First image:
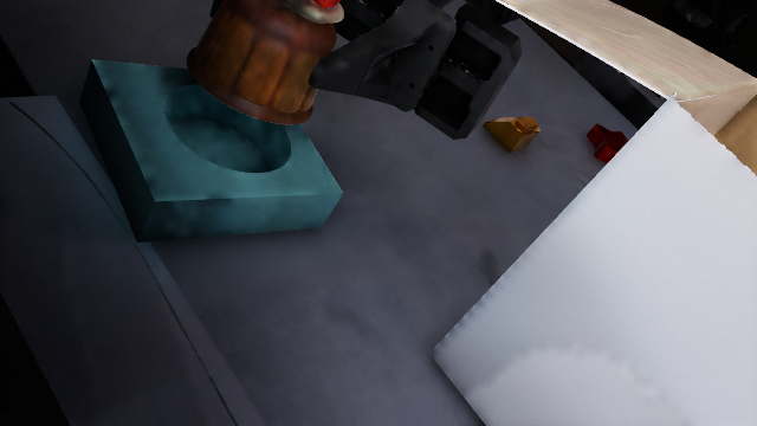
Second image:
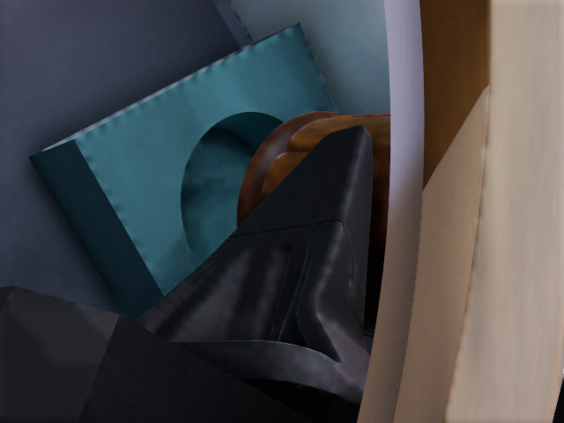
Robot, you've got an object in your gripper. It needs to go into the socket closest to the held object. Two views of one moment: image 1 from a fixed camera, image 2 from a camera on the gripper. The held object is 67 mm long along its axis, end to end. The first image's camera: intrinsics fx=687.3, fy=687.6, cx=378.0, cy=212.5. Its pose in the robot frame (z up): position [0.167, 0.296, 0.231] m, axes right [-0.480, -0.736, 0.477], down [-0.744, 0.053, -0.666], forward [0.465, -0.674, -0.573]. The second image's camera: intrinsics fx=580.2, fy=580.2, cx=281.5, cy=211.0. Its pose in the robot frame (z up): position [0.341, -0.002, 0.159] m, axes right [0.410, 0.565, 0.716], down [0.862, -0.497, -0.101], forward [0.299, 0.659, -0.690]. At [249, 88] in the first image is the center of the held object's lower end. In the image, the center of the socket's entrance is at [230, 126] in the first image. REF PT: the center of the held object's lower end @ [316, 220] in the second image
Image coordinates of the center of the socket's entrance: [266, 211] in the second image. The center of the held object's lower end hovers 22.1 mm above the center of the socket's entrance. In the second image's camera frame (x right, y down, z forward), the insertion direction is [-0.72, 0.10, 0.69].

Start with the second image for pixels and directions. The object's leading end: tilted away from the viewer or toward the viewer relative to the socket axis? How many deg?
Away, 1°
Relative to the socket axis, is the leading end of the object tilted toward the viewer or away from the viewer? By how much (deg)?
Away, 1°
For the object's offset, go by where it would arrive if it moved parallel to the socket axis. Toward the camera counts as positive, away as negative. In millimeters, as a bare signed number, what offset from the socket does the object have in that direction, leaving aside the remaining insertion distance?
1.7
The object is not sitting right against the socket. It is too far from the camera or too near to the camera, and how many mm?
Too near to the camera, by 1.7 mm.
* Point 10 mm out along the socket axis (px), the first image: [237, 111]
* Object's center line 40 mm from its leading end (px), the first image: [283, 15]
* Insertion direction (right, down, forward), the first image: [-0.48, 0.67, 0.57]
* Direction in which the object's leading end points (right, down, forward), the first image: [-0.47, 0.75, 0.46]
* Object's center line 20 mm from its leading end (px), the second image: [373, 224]
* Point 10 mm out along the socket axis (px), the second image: [288, 207]
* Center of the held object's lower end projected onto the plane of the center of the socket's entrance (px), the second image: [264, 226]
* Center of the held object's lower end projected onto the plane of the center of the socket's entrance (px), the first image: [233, 122]
